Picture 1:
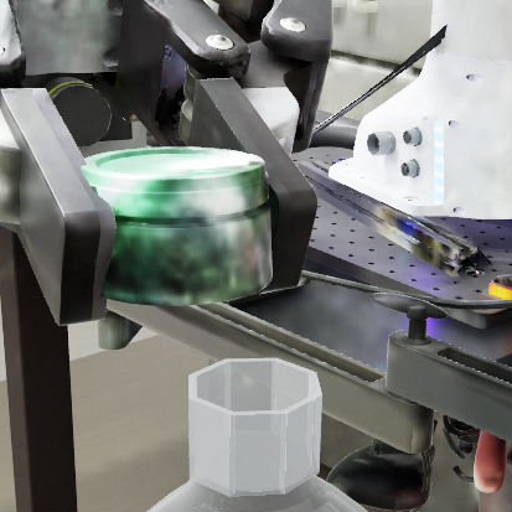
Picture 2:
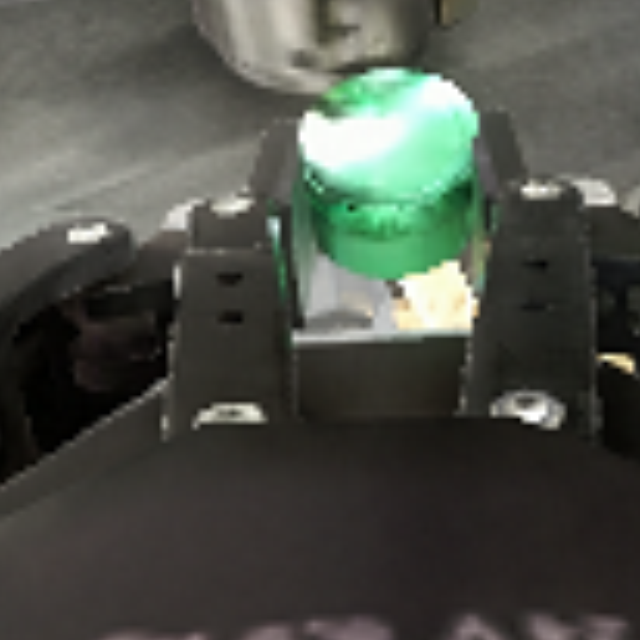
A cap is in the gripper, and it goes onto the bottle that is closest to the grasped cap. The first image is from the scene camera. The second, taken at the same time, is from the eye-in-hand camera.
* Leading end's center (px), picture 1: (180, 279)
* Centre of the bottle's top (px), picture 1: (254, 384)
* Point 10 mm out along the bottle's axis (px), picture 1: (255, 334)
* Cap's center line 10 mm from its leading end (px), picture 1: (177, 220)
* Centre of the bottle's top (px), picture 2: (327, 301)
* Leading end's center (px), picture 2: (393, 211)
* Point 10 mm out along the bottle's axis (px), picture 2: (321, 267)
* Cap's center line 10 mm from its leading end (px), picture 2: (390, 173)
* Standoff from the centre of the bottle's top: 22.7 mm
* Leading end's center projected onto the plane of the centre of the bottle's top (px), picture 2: (401, 294)
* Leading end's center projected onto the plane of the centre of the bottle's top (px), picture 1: (181, 401)

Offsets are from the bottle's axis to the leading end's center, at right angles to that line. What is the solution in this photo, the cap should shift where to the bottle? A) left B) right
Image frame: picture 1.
B

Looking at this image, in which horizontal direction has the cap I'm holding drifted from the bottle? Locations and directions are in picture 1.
To the left.

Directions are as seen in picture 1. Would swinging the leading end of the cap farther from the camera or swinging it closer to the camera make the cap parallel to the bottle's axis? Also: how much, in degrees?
4 deg farther

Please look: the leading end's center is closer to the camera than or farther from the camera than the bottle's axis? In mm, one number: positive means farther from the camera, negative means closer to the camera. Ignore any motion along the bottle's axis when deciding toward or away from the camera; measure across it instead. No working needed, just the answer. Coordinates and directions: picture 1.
-6.2

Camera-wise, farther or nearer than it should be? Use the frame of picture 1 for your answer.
Nearer

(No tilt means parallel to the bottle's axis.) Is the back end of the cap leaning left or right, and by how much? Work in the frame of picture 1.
Left, 2°

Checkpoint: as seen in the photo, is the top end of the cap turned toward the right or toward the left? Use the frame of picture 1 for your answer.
left
